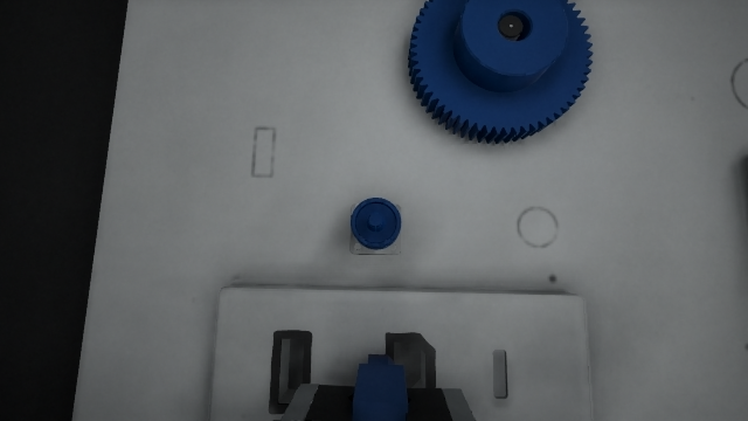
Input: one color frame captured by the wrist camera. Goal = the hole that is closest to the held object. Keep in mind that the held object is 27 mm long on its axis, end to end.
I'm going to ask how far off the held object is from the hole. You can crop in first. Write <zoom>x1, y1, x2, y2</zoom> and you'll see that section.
<zoom>310, 281, 450, 421</zoom>
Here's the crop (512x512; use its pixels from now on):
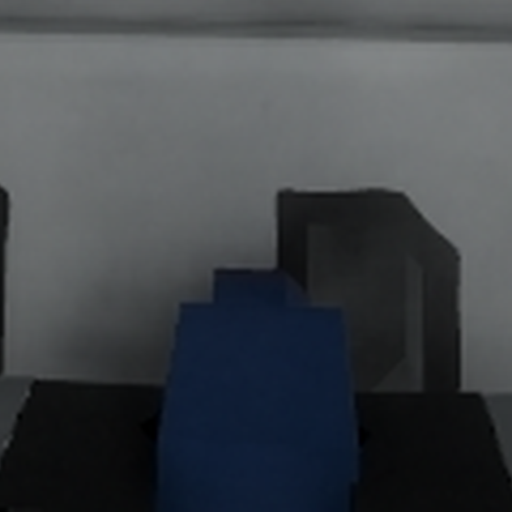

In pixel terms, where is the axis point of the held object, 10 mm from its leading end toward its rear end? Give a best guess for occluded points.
(258, 445)

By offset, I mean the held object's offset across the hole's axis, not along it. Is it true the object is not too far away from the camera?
No

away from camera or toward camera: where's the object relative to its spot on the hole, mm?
away from camera, 1.0 mm

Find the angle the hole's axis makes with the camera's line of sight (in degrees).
21 deg

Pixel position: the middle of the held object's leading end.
(260, 370)

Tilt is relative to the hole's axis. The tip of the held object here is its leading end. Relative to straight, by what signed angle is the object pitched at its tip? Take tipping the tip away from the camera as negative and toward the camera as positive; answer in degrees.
+7°

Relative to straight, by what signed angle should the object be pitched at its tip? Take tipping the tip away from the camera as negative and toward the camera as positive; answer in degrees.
-7°

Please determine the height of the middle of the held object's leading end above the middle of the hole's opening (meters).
0.0011 m

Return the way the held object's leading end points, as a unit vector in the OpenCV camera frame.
[0.04, 0.00, 1.00]

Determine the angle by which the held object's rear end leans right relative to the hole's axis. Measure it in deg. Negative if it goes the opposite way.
-2

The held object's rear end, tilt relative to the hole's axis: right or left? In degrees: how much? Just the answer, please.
left, 2 deg

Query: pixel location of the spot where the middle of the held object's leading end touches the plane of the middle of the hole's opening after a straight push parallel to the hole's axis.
(260, 365)
